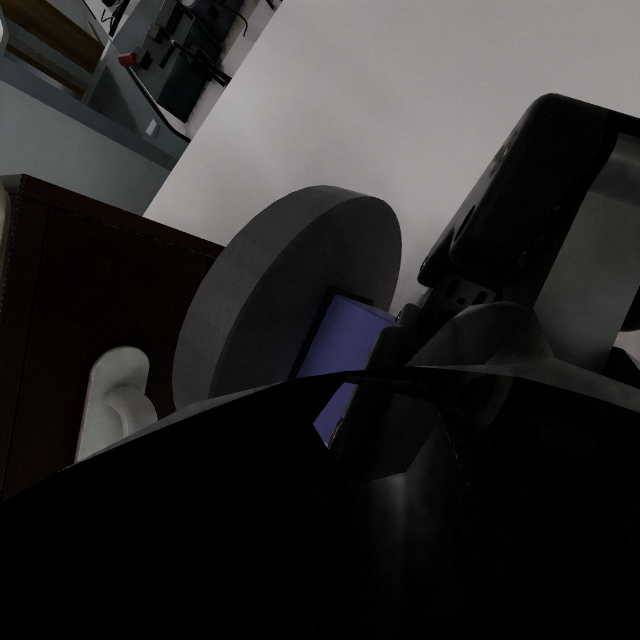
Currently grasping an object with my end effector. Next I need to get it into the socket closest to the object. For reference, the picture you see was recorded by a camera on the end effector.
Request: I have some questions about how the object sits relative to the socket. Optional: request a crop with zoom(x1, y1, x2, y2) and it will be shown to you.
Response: zoom(180, 230, 420, 470)
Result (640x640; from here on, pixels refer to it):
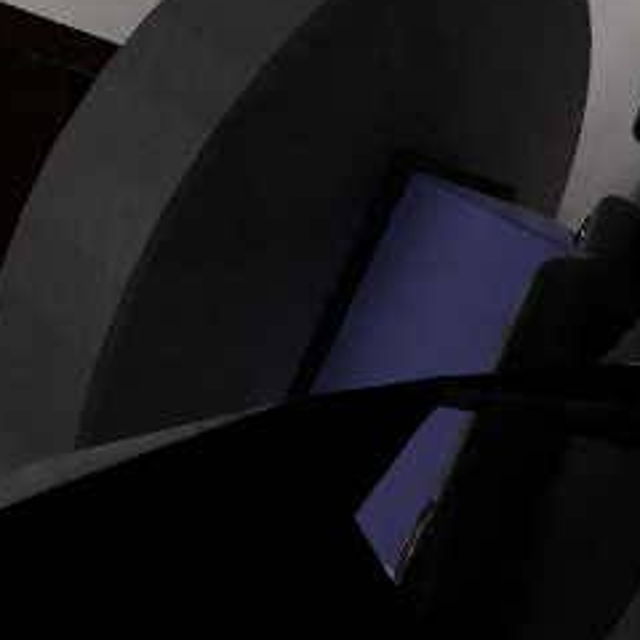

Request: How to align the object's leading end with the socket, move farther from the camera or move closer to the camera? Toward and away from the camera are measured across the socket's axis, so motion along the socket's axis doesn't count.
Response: Closer

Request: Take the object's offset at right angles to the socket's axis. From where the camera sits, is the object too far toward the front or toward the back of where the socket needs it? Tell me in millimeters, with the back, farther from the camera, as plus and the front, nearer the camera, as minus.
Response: +4.0 mm

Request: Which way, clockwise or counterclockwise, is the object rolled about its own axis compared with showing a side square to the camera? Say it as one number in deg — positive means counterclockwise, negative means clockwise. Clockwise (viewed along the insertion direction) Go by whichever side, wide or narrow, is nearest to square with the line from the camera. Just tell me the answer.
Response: 15

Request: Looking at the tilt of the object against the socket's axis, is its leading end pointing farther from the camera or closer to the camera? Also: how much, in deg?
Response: Farther, 1°

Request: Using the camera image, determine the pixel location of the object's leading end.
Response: [417, 322]

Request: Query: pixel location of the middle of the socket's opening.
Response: [405, 308]

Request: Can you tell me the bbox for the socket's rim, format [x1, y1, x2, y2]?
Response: [253, 145, 518, 467]

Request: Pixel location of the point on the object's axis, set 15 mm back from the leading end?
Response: [477, 360]

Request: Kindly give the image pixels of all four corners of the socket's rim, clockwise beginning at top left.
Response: [397, 145], [518, 189], [410, 415], [253, 467]

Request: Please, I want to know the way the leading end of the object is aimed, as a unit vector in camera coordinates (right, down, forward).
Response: [-0.76, -0.44, 0.48]

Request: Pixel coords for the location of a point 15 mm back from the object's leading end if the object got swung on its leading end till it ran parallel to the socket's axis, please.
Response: [478, 359]

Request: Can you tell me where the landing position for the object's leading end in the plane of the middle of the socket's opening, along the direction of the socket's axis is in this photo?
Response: [408, 317]

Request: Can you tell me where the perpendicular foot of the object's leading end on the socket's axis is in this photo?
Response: [414, 313]

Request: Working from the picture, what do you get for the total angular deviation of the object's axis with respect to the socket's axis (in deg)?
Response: 2°
